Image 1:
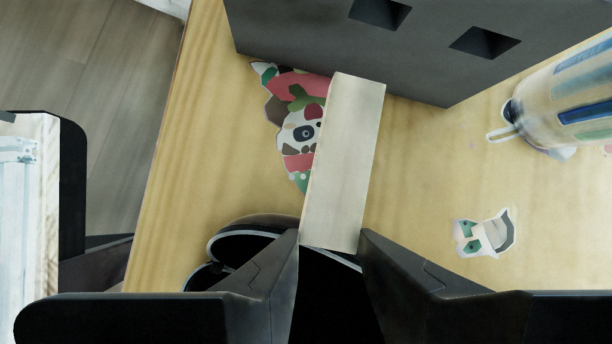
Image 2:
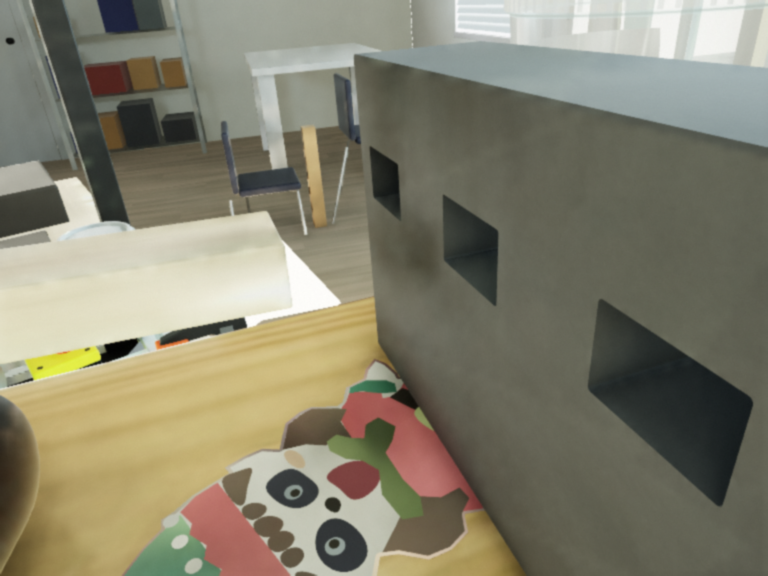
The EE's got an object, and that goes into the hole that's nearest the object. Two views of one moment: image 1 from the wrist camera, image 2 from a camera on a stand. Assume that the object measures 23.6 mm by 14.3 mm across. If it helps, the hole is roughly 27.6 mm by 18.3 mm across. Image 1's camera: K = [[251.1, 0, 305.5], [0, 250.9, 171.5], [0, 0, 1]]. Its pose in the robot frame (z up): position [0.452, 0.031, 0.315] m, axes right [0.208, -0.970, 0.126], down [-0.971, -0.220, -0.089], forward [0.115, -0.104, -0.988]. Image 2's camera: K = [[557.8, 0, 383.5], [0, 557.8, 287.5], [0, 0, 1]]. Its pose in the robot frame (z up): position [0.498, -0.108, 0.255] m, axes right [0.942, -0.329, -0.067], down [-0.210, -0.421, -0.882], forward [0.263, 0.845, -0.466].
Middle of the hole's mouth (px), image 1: (378, 12)
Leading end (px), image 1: (356, 84)
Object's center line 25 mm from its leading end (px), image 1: (346, 135)
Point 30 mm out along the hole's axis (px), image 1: (367, 67)
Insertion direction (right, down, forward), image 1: [0.21, -0.97, 0.11]
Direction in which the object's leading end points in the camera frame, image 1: [0.21, -0.97, 0.14]
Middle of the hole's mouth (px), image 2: (467, 247)
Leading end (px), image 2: (279, 256)
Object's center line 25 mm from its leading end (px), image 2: (158, 276)
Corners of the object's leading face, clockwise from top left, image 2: (267, 209), (284, 243), (293, 308), (275, 266)
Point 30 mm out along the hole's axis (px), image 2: (345, 273)
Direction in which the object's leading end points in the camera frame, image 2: [0.94, -0.18, 0.27]
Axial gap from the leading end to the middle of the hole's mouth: 43 mm
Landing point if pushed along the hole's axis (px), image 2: (458, 221)
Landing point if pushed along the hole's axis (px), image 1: (372, 2)
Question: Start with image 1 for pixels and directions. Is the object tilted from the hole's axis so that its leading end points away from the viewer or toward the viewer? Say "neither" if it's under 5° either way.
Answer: neither
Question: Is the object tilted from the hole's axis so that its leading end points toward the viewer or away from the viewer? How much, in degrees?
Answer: 2° away
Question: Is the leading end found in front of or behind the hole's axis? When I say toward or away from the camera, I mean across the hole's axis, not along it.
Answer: In front
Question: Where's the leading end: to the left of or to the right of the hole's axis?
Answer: Left
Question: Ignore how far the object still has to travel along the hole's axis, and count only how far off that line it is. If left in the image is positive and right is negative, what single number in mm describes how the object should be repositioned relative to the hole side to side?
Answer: -4 mm
